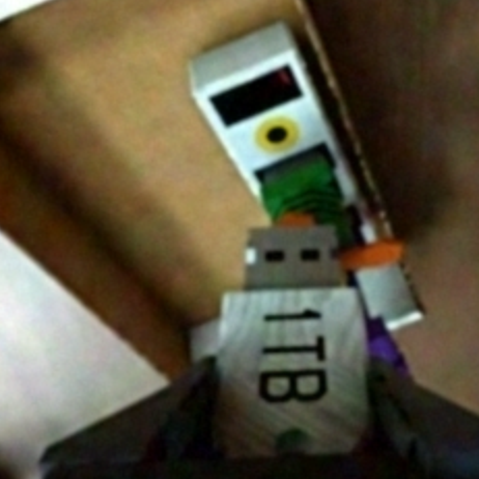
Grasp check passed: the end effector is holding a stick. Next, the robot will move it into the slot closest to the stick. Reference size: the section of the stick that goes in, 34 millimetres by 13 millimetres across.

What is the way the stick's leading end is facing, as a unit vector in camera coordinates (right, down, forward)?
[-0.07, -0.59, 0.80]
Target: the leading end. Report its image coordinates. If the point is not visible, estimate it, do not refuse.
(292, 236)
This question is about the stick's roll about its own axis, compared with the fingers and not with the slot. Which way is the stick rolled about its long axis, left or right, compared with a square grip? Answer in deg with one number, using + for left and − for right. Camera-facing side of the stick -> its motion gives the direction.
0
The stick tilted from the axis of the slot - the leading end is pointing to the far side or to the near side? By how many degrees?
9 degrees to the far side
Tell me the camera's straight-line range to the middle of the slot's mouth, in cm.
33.0 cm
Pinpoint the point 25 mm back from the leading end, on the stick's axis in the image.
(293, 281)
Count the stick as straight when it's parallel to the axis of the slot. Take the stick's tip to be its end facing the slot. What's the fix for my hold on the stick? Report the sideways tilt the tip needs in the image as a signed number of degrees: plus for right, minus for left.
-9°
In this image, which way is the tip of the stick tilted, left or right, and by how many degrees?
Right, 9 degrees
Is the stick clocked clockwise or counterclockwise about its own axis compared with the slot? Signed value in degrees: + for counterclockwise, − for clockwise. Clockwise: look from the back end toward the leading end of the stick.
-20
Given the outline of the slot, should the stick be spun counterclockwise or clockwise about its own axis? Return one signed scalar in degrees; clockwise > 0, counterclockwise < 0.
-20
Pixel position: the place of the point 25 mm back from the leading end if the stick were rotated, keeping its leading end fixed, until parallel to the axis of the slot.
(305, 286)
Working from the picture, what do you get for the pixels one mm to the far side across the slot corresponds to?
1.7
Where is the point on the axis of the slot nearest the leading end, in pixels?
(293, 236)
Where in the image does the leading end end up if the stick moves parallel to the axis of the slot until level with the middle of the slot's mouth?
(256, 97)
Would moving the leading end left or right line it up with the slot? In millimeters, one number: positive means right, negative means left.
0
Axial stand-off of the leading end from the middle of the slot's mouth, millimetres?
93 mm
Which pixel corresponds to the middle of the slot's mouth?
(256, 96)
